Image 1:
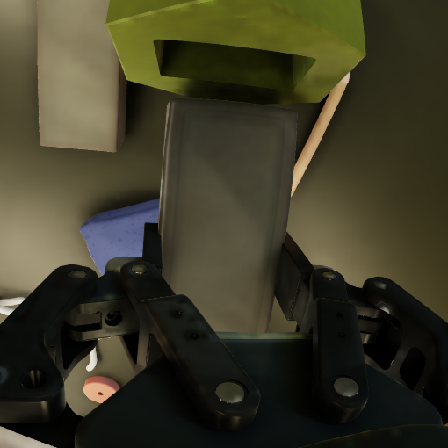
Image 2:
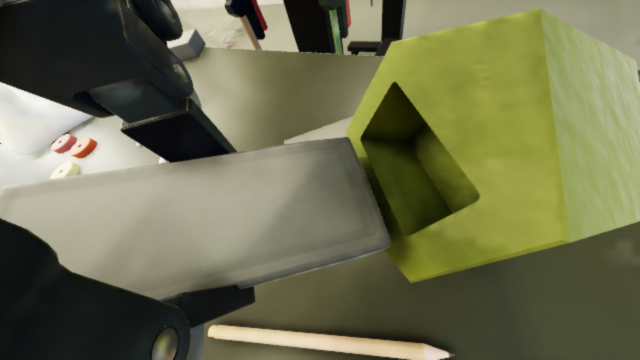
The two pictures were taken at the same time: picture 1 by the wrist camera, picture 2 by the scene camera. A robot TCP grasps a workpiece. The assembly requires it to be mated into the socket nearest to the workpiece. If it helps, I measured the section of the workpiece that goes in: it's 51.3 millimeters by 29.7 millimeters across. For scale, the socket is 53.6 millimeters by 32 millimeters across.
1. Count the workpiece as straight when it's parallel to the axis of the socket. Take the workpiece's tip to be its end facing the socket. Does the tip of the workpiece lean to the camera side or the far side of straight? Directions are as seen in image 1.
It leans to the camera side, by 14°.
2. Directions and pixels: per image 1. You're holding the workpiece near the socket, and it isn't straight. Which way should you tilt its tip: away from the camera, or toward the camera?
away
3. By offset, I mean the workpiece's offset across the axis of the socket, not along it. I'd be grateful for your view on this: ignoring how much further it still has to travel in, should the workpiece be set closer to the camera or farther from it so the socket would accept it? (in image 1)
closer
